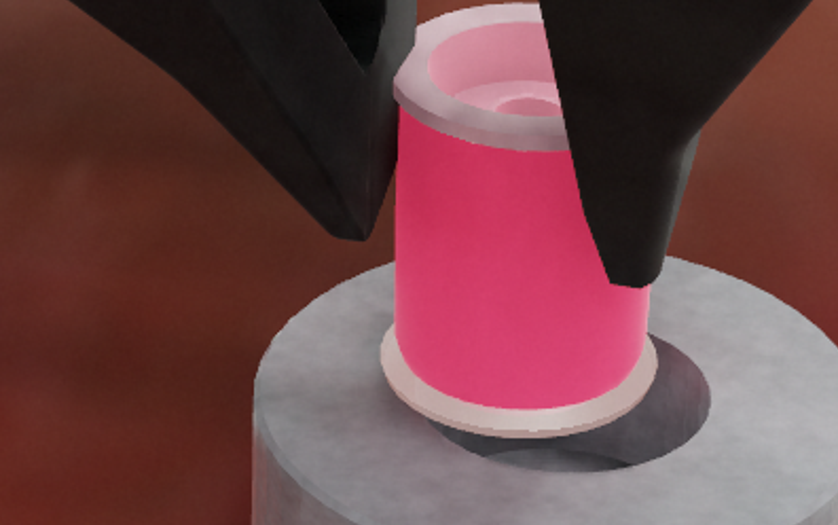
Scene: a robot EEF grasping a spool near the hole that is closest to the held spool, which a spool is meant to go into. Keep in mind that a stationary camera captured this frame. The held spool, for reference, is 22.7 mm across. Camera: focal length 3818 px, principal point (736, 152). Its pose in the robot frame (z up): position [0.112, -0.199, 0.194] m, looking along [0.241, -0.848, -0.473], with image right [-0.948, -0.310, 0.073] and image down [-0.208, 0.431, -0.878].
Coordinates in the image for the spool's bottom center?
(518, 365)
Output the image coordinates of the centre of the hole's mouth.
(563, 391)
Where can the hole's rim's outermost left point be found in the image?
(414, 383)
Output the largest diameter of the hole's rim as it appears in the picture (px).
296
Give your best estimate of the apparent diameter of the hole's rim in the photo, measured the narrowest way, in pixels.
157
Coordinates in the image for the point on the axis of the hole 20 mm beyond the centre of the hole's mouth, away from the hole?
(576, 178)
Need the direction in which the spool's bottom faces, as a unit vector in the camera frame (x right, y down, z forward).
[-0.07, 0.88, 0.47]
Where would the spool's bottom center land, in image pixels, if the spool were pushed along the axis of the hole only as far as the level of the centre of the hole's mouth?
(517, 381)
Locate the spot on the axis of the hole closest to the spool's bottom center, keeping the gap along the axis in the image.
(564, 374)
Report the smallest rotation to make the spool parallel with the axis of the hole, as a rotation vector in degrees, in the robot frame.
[0, 0, 0]
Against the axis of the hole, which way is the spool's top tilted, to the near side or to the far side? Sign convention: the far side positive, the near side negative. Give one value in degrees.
0
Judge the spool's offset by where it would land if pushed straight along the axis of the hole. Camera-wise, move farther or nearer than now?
Nearer
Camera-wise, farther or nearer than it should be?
Farther
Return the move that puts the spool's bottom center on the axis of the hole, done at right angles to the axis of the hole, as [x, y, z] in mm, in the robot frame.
[-3.9, -0.2, 0.0]
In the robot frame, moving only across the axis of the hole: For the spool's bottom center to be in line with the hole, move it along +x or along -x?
-x
